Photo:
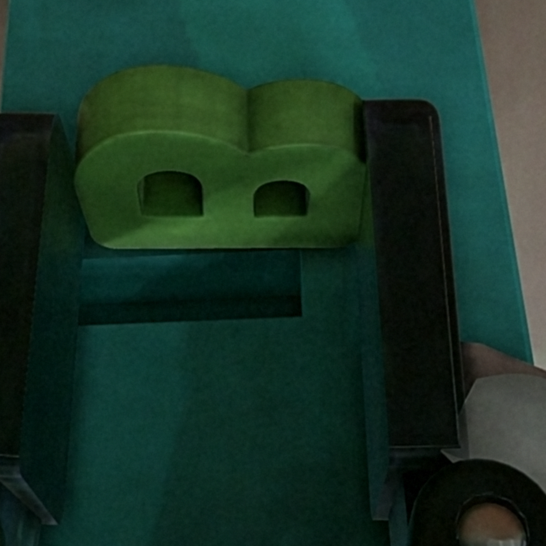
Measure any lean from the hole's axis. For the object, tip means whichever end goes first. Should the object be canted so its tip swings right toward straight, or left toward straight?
Right
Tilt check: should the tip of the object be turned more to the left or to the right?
right
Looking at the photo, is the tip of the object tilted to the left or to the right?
To the left.
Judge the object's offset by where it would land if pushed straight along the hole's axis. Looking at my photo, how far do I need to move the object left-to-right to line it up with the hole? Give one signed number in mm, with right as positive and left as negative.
-7.8 mm
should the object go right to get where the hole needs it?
no
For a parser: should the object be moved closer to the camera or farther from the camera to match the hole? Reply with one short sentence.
It should be moved closer to the camera.
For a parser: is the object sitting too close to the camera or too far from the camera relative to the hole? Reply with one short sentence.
It is too far from the camera.
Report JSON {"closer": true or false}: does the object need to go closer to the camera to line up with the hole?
{"closer": true}
